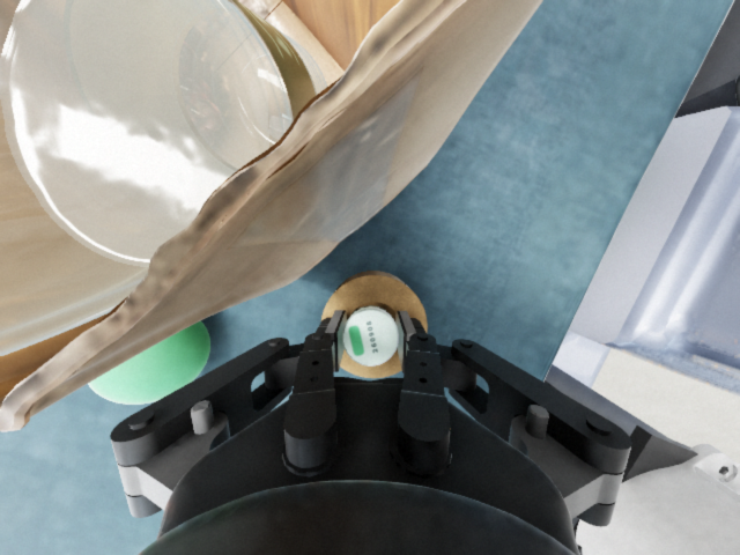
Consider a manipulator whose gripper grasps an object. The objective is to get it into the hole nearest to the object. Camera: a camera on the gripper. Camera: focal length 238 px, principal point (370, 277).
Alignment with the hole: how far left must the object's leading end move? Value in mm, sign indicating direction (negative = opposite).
-2.2
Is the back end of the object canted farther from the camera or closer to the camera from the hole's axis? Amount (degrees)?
11° closer
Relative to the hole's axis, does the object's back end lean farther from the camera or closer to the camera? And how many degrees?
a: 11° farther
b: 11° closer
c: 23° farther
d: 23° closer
b
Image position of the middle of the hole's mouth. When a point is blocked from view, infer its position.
(374, 328)
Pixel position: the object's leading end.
(371, 331)
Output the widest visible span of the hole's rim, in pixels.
54
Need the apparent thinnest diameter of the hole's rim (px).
52
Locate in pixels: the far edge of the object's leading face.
(372, 358)
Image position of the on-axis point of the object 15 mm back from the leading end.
(370, 335)
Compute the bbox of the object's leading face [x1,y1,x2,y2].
[345, 305, 397, 358]
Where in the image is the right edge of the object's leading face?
(397, 330)
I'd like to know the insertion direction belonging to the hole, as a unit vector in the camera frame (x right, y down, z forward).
[-0.01, -0.12, 0.99]
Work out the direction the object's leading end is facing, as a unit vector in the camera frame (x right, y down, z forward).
[0.02, 0.07, 1.00]
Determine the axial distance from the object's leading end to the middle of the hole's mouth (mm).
7.0
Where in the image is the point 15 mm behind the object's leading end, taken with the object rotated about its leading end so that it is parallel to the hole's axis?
(371, 340)
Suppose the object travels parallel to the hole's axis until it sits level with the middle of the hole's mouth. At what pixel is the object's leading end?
(370, 328)
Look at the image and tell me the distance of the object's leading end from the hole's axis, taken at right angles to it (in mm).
2.2
